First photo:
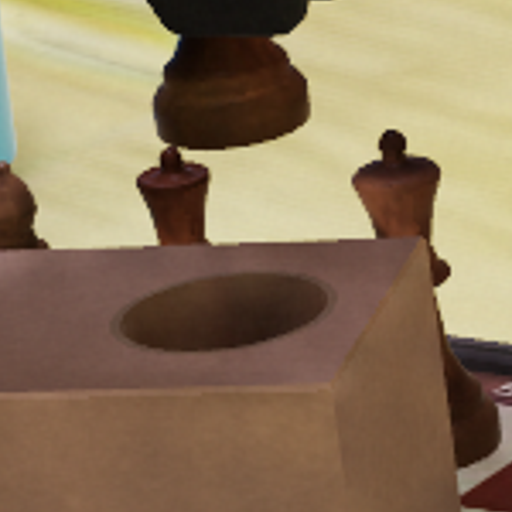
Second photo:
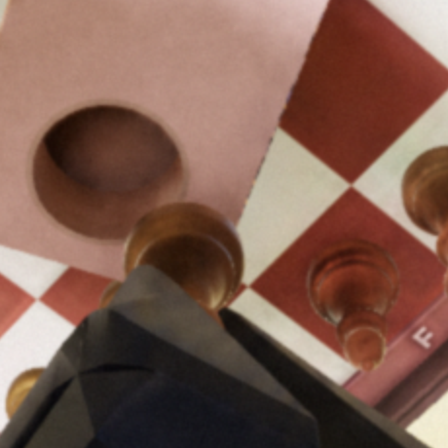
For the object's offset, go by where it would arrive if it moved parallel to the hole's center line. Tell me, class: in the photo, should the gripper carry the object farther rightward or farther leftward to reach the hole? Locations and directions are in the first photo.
It should carry it farther leftward.
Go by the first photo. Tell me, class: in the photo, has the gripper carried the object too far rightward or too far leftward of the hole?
It has carried it too far rightward.
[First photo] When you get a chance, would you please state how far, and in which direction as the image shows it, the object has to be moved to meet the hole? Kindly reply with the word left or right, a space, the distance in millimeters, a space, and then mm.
left 4 mm
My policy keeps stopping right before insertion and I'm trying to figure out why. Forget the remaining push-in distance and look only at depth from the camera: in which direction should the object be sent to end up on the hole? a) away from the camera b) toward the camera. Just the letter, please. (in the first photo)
b
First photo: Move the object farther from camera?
No
